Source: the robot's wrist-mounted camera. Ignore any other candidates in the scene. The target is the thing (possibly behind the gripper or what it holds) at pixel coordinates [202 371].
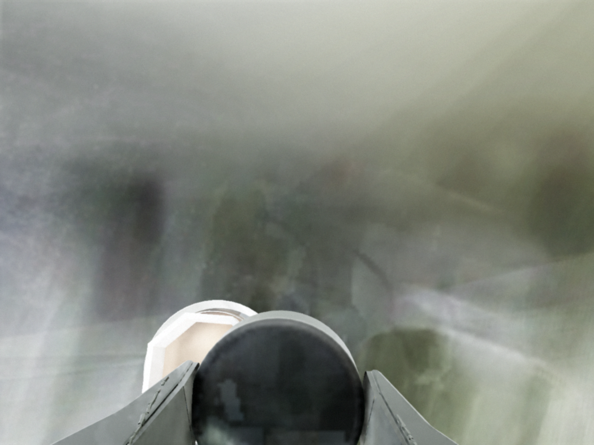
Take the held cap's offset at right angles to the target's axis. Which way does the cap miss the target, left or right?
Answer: right
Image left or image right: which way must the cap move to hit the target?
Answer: Image left
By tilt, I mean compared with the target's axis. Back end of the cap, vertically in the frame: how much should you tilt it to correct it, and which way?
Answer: 9°, up
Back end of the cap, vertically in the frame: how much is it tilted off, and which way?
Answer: 9°, down
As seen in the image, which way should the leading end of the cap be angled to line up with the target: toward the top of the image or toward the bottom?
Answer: bottom
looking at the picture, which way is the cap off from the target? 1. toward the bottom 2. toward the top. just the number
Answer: 1
